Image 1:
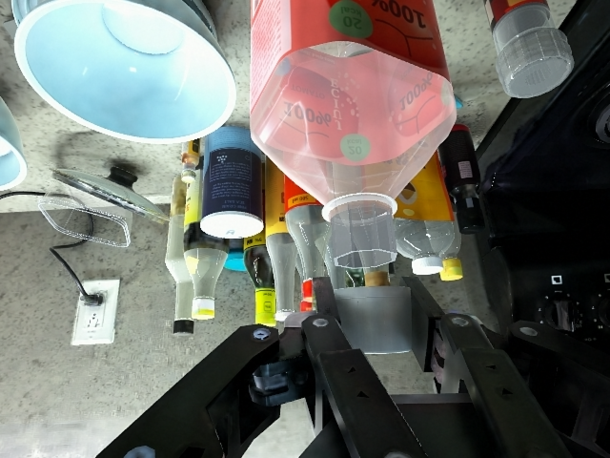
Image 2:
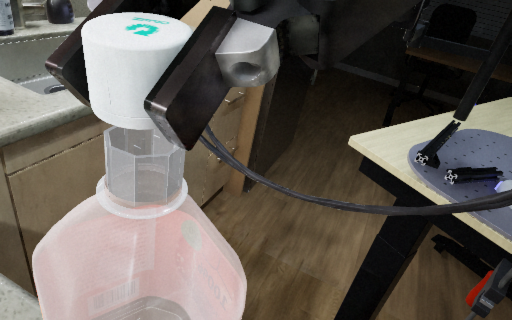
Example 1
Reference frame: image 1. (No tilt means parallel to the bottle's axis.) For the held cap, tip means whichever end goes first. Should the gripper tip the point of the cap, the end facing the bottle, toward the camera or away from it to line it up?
Away from it
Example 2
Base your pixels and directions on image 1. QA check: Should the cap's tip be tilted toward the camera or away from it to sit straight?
The tip should be tilted 7° away from the camera.
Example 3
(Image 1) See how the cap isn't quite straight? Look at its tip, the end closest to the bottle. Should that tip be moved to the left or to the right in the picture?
Left
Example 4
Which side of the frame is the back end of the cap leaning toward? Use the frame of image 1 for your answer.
Left
